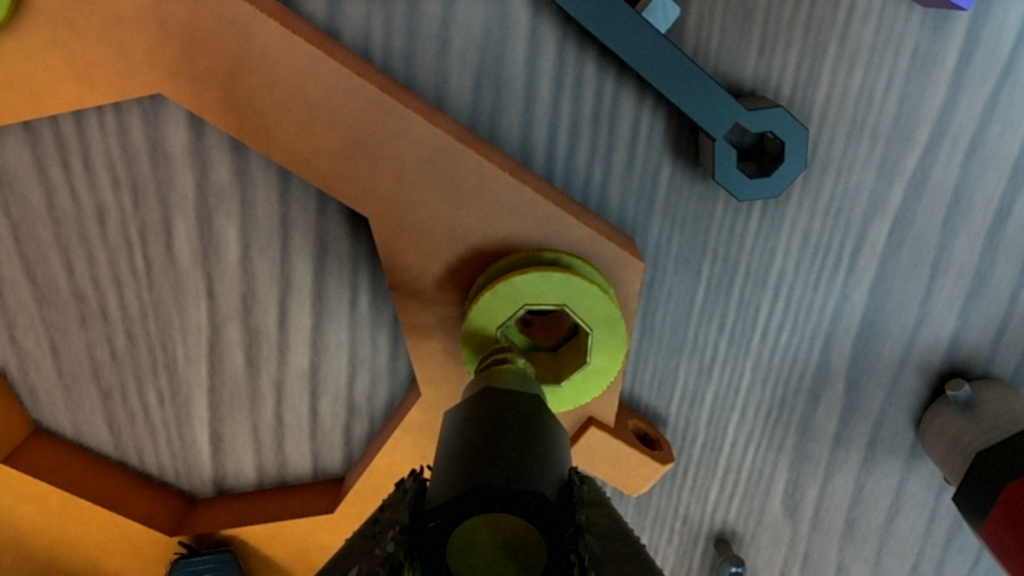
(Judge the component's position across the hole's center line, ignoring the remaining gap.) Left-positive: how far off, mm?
7.9 mm
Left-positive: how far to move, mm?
-7.9 mm
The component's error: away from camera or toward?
Away from the camera.
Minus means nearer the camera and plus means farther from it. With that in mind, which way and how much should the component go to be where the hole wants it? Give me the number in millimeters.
-3.3 mm
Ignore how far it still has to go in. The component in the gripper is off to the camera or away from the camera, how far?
Away from the camera, 3.3 mm.
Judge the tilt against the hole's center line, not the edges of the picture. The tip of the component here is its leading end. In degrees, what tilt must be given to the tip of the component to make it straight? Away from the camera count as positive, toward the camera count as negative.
-6°
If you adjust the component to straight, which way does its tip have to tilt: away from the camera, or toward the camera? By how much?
Toward the camera, 6 degrees
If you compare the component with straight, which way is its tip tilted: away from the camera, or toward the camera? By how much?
Away from the camera, 6 degrees
